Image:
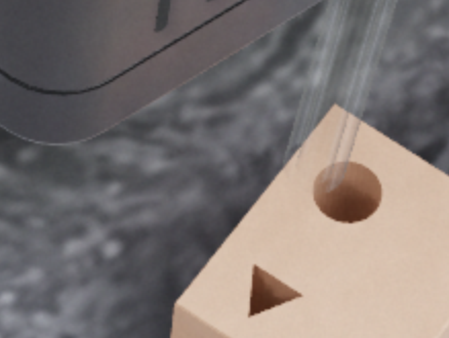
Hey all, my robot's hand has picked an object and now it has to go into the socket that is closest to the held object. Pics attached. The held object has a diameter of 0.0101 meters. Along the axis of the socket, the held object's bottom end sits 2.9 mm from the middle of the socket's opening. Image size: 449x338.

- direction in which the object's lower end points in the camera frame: [-0.15, 0.54, 0.83]
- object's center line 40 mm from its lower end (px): (355, 27)
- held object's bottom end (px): (313, 167)
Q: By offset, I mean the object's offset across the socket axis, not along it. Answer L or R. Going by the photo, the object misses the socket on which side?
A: L
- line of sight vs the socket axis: 28°
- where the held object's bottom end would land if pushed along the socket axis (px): (312, 176)
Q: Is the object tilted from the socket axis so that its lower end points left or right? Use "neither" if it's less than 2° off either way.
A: left
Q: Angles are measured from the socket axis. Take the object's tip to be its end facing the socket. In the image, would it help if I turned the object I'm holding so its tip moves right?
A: Yes
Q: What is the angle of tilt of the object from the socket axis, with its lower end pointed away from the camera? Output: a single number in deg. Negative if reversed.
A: -6
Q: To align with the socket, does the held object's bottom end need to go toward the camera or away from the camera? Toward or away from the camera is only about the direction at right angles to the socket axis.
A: toward
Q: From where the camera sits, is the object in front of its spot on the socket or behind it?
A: behind
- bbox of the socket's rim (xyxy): [312, 161, 382, 223]
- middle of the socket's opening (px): (347, 192)
